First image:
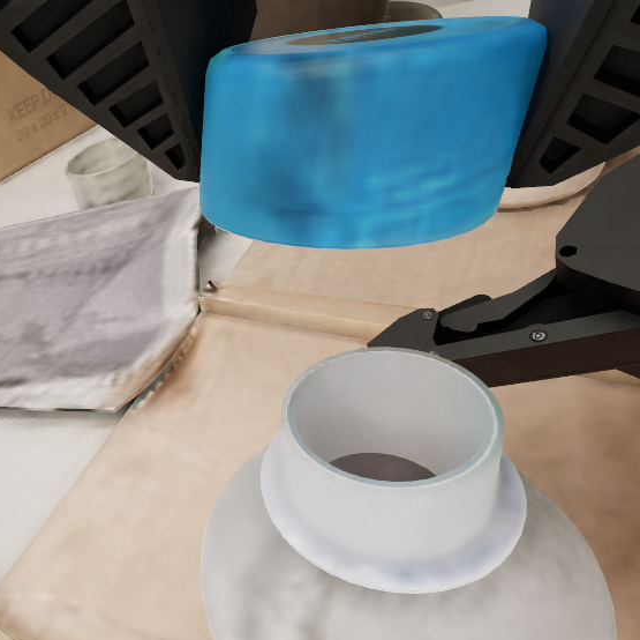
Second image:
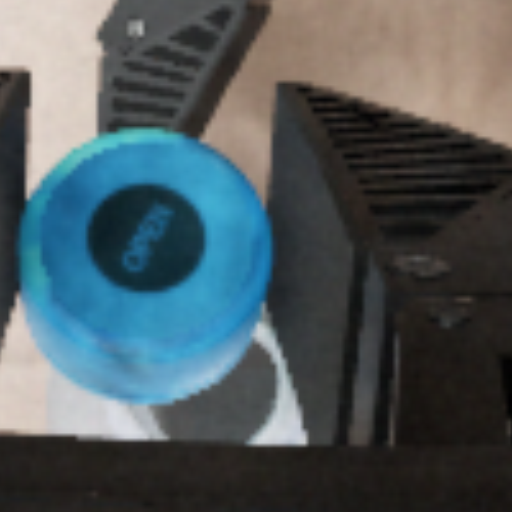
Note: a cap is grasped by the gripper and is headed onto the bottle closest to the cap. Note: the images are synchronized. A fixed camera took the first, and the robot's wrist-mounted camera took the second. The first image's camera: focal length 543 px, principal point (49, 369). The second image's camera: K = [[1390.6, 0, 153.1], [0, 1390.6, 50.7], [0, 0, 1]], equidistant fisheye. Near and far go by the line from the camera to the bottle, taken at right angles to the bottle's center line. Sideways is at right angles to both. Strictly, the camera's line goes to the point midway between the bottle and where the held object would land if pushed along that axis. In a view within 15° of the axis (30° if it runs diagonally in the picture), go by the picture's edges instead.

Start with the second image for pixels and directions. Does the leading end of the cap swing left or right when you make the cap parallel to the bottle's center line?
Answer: Right

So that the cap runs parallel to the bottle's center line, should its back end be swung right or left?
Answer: Left

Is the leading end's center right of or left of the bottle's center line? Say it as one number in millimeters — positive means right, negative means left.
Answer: -6

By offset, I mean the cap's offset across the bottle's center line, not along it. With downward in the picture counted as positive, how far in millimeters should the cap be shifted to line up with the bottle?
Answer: +10 mm

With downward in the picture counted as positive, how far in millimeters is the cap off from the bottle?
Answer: -10 mm

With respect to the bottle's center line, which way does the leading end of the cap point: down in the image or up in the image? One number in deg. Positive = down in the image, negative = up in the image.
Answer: 14
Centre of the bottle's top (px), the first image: (382, 412)
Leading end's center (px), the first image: (333, 202)
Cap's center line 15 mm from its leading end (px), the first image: (356, 57)
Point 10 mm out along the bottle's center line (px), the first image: (385, 358)
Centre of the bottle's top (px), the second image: (204, 380)
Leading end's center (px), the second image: (141, 290)
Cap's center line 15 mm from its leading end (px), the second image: (146, 244)
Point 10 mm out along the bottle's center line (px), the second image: (199, 376)
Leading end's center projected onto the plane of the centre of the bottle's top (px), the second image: (160, 312)
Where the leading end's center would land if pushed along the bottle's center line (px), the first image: (337, 355)

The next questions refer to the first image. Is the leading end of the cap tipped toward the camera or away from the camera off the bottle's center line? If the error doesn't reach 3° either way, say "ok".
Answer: Toward

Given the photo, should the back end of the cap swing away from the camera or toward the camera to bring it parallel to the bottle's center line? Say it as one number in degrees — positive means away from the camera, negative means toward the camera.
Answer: -13
